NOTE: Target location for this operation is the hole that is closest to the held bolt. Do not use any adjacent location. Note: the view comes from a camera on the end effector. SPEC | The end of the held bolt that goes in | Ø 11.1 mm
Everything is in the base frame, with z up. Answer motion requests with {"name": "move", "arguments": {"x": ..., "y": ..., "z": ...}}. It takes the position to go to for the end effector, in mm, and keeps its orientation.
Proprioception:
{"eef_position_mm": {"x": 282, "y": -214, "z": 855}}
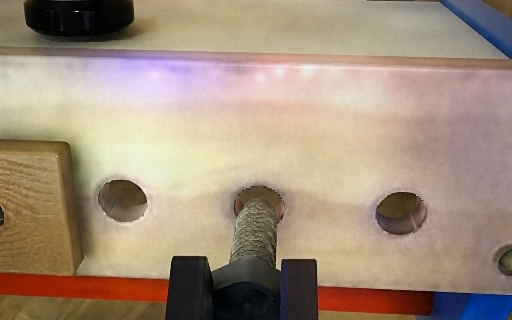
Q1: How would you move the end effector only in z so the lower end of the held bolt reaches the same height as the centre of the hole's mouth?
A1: {"name": "move", "arguments": {"x": 282, "y": -214, "z": 853}}
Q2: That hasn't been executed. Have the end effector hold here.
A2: {"name": "move", "arguments": {"x": 282, "y": -214, "z": 855}}
